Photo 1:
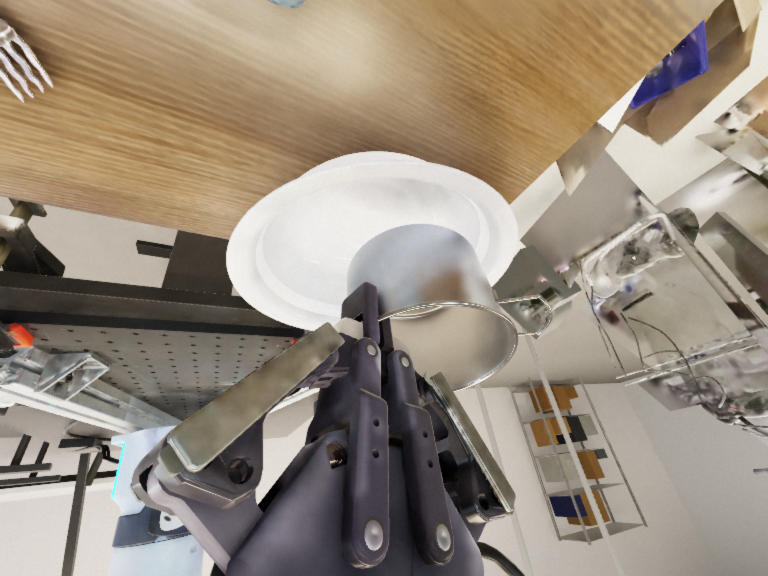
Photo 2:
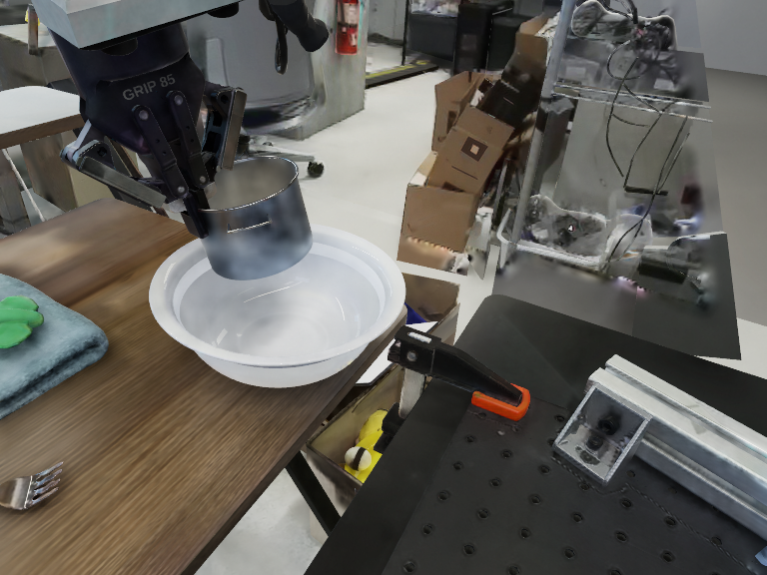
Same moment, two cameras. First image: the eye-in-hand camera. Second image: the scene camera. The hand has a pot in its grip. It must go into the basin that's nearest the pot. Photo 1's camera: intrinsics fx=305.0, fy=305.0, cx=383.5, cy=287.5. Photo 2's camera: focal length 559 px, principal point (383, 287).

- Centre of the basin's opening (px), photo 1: (375, 280)
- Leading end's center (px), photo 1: (412, 277)
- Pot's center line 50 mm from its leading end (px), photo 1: (424, 336)
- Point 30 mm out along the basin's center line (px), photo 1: (379, 315)
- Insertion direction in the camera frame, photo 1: [-0.12, -0.85, 0.52]
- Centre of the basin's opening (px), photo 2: (284, 281)
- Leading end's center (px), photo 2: (262, 250)
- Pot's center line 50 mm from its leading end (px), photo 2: (245, 198)
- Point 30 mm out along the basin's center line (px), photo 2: (283, 251)
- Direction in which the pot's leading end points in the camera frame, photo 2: [0.15, 0.80, 0.58]
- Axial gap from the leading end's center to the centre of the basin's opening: 14.4 mm
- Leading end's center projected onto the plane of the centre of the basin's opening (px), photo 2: (263, 264)
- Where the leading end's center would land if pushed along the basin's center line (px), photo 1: (408, 260)
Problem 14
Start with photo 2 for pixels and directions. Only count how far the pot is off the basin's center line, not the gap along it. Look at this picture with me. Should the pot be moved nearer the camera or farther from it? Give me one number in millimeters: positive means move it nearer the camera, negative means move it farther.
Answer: +28.8 mm
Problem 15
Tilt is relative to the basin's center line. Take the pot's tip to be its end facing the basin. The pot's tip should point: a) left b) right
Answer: a
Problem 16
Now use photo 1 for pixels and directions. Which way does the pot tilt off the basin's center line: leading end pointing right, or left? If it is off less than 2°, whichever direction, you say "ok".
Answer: ok
